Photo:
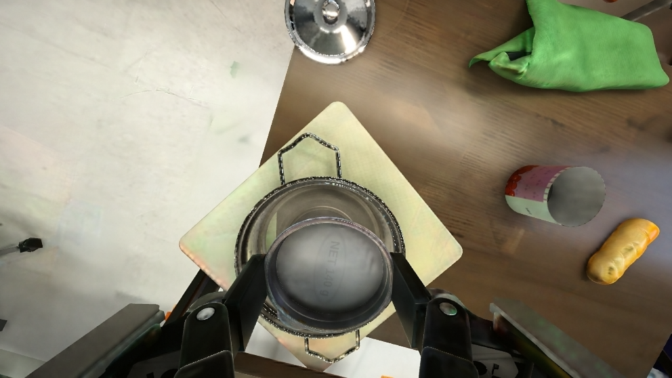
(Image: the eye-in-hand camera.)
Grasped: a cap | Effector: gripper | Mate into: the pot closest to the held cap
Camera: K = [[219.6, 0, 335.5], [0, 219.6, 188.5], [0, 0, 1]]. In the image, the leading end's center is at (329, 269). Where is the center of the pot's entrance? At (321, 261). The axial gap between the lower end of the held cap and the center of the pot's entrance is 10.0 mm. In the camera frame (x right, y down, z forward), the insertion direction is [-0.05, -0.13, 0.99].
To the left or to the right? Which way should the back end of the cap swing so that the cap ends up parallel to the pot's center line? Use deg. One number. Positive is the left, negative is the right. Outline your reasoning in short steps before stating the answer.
Leading end at (329, 269)
10 mm back along its center line: (328, 281)
If it were straight, that would be at (329, 279)
The difference has a component of 1.9 px to the left
At about 2.02 px/mm, that's 1.9 / 2.02 = 0.9 mm
Its back end leans asin(0.9 / 10) = 5° that way, so its leading end points to the right
So: -5
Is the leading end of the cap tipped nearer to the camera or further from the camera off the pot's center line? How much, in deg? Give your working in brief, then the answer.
Leading end at (329, 269)
10 mm back along its center line: (328, 281)
If it were straight, that would be at (329, 279)
The difference has a component of 2.3 px further from the camera
At about 1.89 px/mm, that's 2.3 / 1.89 = 1.2 mm
Its back end leans asin(1.2 / 10) = 7° that way, so its leading end points nearer to the camera
So: 7° nearer
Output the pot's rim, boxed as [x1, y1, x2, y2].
[237, 180, 402, 335]
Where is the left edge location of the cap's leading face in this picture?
(275, 268)
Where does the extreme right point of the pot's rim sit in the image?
(402, 258)
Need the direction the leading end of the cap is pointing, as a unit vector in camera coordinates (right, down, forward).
[0.04, -0.25, 0.97]
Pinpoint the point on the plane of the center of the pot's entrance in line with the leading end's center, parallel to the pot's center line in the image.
(329, 260)
